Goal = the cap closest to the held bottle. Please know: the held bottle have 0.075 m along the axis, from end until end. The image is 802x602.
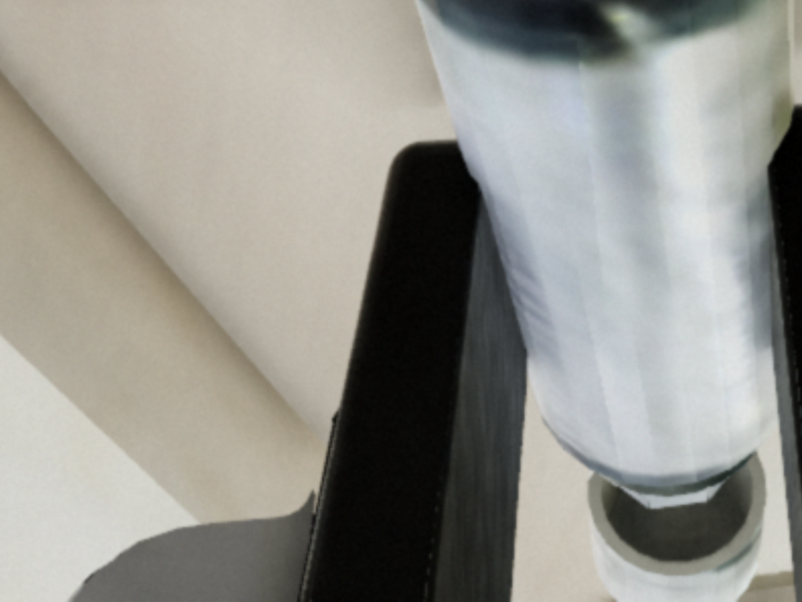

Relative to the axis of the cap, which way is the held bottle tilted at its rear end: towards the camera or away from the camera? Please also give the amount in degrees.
Towards, 1°

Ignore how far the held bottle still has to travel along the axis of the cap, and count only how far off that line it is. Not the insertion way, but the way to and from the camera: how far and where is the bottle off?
2 mm too close to the camera

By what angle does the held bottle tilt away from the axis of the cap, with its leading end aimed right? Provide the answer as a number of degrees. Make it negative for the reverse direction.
4

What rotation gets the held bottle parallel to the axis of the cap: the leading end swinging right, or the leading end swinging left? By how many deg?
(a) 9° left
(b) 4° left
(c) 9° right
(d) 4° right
b
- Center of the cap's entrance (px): (676, 487)
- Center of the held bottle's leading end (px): (671, 437)
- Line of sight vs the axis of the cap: 25°
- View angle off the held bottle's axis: 25°
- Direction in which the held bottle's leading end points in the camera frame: [0.06, 0.65, 0.76]
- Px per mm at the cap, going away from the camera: 9.7
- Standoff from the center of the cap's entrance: 15 mm
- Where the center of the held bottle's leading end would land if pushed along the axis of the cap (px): (671, 509)
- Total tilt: 4°
